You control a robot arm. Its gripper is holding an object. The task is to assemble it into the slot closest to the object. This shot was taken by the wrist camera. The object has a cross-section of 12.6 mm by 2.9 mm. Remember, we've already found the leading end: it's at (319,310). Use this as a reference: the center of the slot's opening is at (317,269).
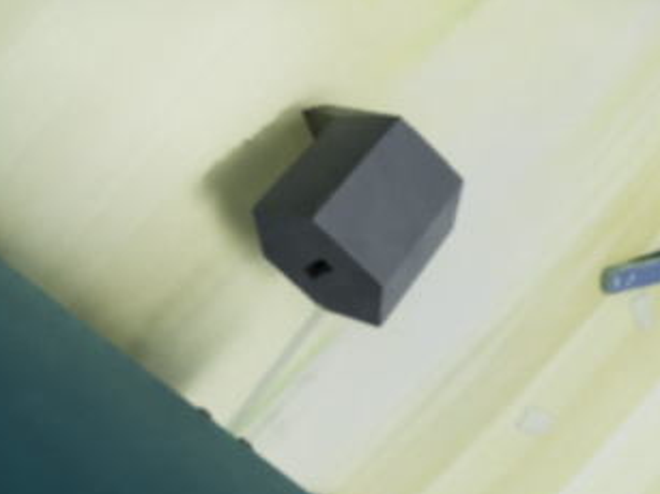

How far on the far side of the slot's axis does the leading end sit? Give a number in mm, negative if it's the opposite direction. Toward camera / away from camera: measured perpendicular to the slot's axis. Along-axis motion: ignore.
0.0
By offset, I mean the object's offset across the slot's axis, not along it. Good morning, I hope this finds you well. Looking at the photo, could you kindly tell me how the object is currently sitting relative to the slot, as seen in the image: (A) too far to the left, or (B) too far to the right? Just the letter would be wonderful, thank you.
B
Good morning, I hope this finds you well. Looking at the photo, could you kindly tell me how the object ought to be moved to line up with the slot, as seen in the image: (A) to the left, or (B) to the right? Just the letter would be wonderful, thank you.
A
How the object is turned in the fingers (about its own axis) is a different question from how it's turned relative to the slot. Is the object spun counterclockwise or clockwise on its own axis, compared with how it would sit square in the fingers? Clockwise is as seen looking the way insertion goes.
Counterclockwise
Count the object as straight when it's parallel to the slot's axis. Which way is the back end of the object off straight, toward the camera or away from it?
Away from the camera, by 8°.
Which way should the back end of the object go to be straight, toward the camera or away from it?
Toward the camera, by 8°.
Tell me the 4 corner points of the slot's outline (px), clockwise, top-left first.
(302,269), (321,258), (333,269), (313,279)
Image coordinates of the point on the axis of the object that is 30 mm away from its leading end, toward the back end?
(246,407)
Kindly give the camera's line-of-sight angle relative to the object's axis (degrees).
78°
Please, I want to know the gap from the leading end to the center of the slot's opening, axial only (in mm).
8.1 mm
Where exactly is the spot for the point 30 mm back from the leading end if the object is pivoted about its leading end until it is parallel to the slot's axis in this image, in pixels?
(244,403)
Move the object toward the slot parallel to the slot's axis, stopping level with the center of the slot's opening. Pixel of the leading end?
(338,286)
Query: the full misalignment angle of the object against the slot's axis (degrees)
8°
